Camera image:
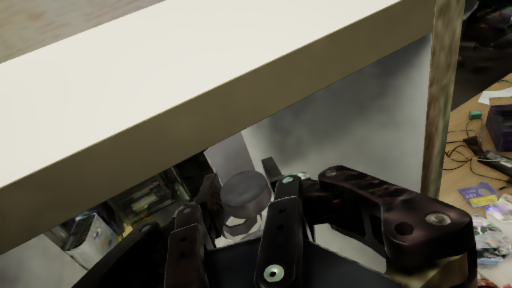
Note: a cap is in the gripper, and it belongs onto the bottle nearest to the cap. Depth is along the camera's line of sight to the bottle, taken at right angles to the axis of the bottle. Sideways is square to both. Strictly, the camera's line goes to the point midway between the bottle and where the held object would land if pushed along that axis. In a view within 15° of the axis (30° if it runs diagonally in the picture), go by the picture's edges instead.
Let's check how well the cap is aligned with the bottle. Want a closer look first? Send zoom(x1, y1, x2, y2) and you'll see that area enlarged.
zoom(210, 140, 320, 250)
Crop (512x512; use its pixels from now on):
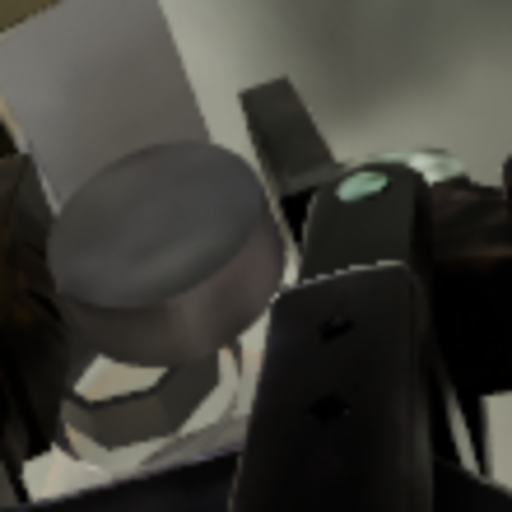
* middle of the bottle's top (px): [120, 336]
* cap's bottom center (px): [180, 278]
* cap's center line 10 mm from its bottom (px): [155, 223]
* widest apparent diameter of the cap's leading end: 222 px
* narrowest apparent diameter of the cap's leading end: 155 px
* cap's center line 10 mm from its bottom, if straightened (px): [156, 223]
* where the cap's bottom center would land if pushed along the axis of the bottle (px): [187, 294]
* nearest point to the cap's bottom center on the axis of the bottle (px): [112, 320]
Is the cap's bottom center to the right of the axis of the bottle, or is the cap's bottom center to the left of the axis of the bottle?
right
